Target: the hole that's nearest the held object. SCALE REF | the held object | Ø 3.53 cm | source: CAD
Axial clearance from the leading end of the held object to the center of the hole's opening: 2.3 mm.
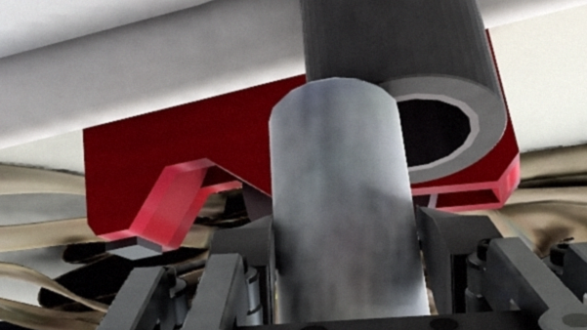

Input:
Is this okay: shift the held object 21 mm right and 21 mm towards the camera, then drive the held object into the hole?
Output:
Not yet. That move goes the wrong way. Shift the held object 21 mm right and 21 mm away from the camera. Then slide it straight in.
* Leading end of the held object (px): (333, 110)
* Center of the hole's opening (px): (409, 135)
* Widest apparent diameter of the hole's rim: 124 px
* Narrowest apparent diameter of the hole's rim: 67 px
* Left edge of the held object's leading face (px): (271, 118)
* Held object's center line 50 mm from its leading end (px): (350, 283)
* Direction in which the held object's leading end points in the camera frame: [-0.08, -0.78, 0.62]
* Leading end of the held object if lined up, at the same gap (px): (410, 141)
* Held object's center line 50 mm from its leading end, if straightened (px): (351, 280)
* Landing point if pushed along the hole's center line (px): (332, 103)
